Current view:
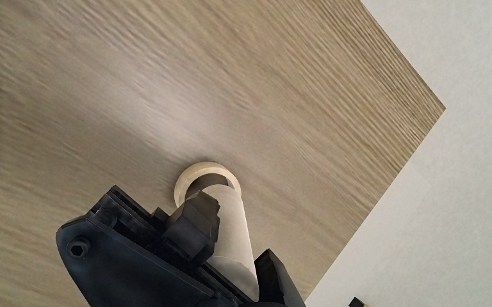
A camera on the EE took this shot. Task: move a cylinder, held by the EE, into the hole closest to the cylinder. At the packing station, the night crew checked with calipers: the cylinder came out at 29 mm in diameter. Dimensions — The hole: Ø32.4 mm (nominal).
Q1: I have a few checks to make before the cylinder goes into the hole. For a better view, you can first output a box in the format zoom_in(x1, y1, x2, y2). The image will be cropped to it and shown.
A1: zoom_in(150, 117, 340, 307)
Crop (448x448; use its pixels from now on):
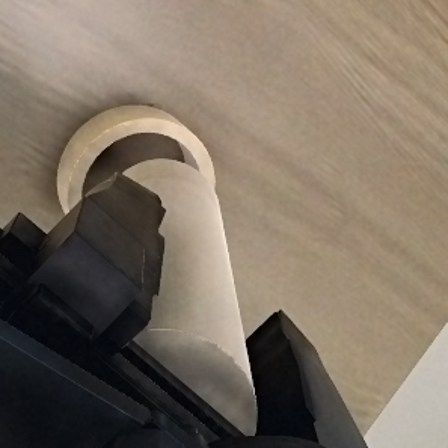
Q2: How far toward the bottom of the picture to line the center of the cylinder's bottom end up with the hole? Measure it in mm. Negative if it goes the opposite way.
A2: 0
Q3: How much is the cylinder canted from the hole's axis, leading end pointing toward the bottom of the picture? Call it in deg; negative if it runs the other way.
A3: +3
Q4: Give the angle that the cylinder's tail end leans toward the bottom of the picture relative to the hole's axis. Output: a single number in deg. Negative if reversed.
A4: -3
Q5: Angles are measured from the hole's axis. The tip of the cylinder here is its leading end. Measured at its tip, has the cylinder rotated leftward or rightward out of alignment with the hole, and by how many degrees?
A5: Rightward, 17°
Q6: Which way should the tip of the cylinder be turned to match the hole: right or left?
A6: Left
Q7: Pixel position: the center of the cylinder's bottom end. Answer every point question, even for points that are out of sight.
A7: (161, 215)
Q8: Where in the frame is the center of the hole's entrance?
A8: (143, 192)
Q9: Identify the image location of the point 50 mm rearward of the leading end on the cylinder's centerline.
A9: (160, 302)
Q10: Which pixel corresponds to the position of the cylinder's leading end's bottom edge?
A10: (162, 270)
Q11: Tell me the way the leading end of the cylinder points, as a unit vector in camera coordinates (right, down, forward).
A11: [-0.07, -0.18, 0.98]
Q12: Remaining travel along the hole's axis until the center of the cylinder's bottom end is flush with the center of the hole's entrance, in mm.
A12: 17 mm
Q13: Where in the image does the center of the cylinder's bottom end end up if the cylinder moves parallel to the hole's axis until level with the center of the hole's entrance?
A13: (142, 191)
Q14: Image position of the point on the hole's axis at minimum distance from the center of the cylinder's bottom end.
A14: (162, 215)
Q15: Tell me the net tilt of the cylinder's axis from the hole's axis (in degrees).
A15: 17°
